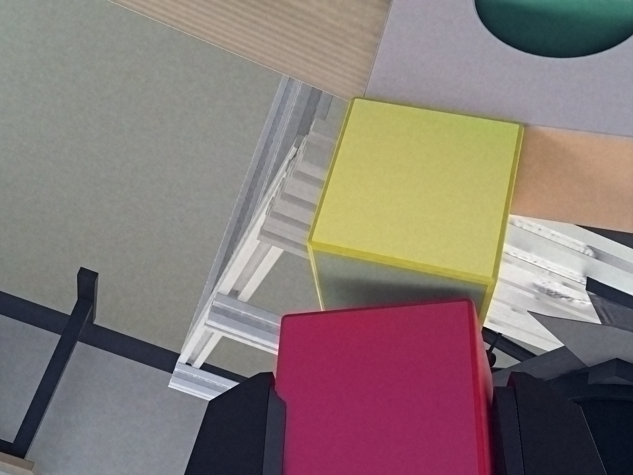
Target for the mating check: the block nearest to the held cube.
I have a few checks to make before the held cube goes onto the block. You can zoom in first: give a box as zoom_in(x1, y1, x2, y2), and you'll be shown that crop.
zoom_in(210, 155, 530, 475)
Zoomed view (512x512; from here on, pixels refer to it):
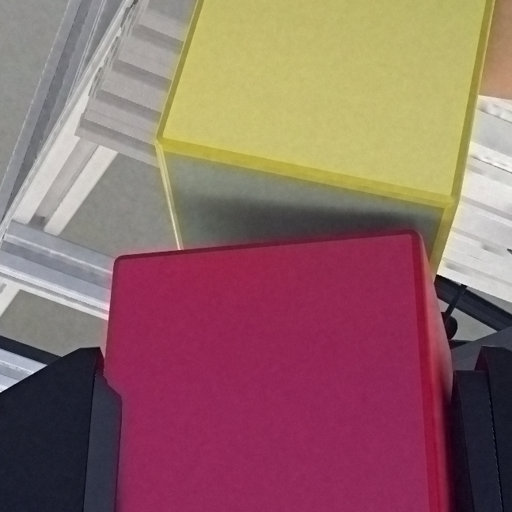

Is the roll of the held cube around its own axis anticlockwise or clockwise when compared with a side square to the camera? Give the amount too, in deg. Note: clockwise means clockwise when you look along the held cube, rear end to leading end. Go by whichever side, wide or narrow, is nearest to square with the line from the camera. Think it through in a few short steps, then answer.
Across its leading end, its midline runs from (153, 312) to (437, 290)
Square to the camera, that would run from (147, 299) to (437, 303)
So it's rolled about 12° anticlockwise
So: 12° anticlockwise

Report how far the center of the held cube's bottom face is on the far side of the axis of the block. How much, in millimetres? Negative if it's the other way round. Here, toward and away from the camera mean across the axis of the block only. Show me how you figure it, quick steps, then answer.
Leading end at (290, 301), block at (299, 236)
Gap along the axis ≈ 5.5 mm
Pushed straight on, it lands at (301, 254)
Its miss has a component of 17.2 px further from the camera
Scale that way ≈ 3.53 px/mm
Offset = 17.2 / 3.53 = 4.9 mm
So: 4.9

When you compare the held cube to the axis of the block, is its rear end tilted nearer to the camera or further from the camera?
Nearer

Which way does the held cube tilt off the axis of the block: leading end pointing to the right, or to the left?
Left

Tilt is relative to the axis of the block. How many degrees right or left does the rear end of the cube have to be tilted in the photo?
12° left.

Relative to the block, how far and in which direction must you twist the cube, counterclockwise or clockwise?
Twist it 13° clockwise.

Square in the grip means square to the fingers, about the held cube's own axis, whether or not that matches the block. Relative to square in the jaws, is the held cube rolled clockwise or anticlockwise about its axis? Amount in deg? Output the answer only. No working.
12° anticlockwise

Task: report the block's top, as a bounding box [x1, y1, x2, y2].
[149, 143, 460, 315]

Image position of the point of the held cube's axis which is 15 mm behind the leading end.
(290, 440)

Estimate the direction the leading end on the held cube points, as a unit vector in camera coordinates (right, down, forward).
[0.06, -0.83, 0.55]

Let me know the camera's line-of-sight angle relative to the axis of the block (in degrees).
68

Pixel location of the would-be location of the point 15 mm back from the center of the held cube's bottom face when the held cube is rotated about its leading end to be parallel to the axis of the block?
(258, 439)
